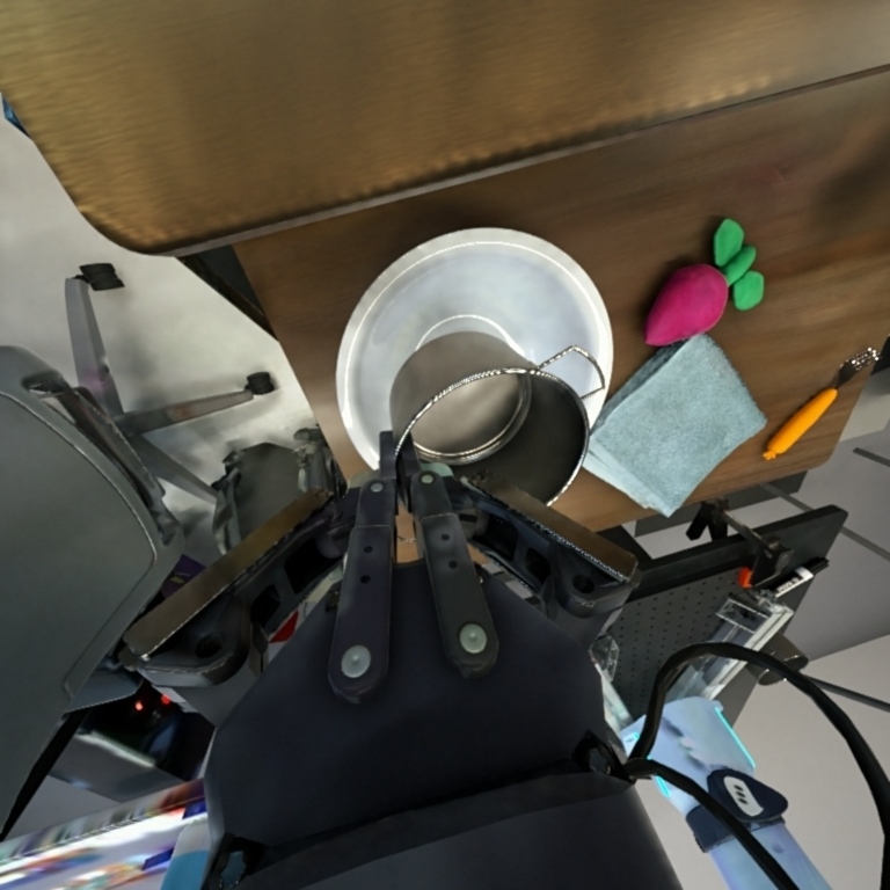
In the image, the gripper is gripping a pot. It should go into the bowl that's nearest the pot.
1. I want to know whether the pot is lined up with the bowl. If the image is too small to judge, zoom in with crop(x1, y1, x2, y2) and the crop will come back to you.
crop(170, 90, 720, 640)
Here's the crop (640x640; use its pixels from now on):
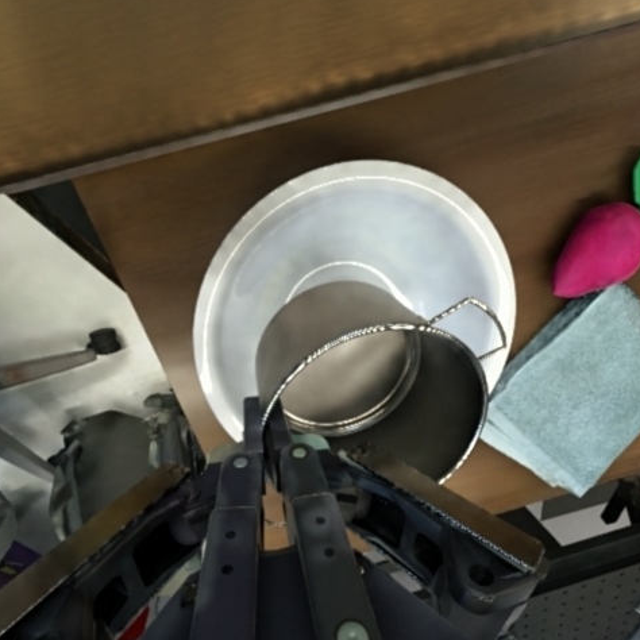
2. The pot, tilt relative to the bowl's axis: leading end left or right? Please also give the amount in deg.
3° left
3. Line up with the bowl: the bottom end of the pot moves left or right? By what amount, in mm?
24.1 mm right
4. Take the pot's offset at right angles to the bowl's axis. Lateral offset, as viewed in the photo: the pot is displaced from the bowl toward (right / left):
Left
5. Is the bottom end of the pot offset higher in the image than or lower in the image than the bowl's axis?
Higher
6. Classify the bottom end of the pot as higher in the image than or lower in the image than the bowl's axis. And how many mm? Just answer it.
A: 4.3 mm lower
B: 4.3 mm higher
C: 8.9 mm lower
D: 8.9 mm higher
D
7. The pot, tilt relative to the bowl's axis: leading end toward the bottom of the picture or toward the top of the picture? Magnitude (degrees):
5° up
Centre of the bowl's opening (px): (362, 353)
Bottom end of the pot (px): (338, 364)
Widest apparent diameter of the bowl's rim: 309 px
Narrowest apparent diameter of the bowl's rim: 278 px
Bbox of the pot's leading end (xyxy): [254, 280, 416, 430]
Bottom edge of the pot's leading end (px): (334, 430)
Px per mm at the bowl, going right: 1.5
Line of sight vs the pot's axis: 31°
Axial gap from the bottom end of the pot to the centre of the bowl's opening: 37.2 mm
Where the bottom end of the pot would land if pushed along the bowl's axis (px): (326, 342)
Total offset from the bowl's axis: 25.7 mm
